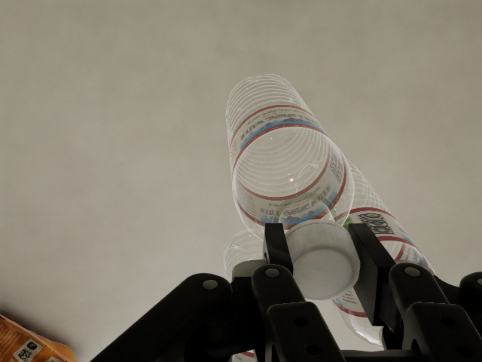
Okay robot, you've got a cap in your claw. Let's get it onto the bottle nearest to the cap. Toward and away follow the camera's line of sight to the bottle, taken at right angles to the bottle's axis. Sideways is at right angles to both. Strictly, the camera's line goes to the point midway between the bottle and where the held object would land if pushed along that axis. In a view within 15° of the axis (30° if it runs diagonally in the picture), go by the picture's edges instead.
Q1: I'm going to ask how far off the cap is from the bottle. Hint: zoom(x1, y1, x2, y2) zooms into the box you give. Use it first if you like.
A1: zoom(240, 120, 400, 280)
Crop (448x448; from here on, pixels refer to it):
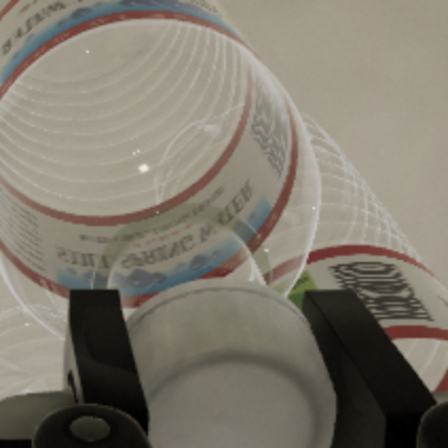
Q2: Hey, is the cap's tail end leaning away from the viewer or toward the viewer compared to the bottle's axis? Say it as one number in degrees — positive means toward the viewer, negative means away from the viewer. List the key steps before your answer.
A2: Leading end at (211, 363)
10 mm back along its center line: (224, 408)
If it were straight, that would be at (228, 408)
The difference has a component of 1.3 px toward the viewer
At about 6.01 px/mm, that's 1.3 / 6.01 = 0.2 mm
Its tail end leans asin(0.2 / 10) = 1° that way, so its leading end points away from the viewer
So: 1
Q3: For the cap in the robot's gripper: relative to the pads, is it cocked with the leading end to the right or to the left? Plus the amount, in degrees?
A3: 0 deg
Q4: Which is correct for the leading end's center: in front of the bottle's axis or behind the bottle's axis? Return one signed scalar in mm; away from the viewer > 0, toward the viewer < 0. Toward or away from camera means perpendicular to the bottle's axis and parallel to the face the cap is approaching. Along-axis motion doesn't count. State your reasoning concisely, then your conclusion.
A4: Leading end at (211, 363), bottle at (182, 287)
Gap along the axis ≈ 29.0 mm
Pushed straight on, it lands at (170, 257)
Its miss has a component of 32.9 px toward the viewer
Scale that way ≈ 5.2 px/mm
Offset = 32.9 / 5.2 = 6.3 mm
So: -6.3
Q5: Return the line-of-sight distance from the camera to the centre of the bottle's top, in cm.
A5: 19.4 cm
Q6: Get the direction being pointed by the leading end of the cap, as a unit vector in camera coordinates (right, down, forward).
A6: [-0.01, -0.44, 0.90]
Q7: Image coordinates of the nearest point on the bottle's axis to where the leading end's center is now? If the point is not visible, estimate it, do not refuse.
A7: (224, 397)
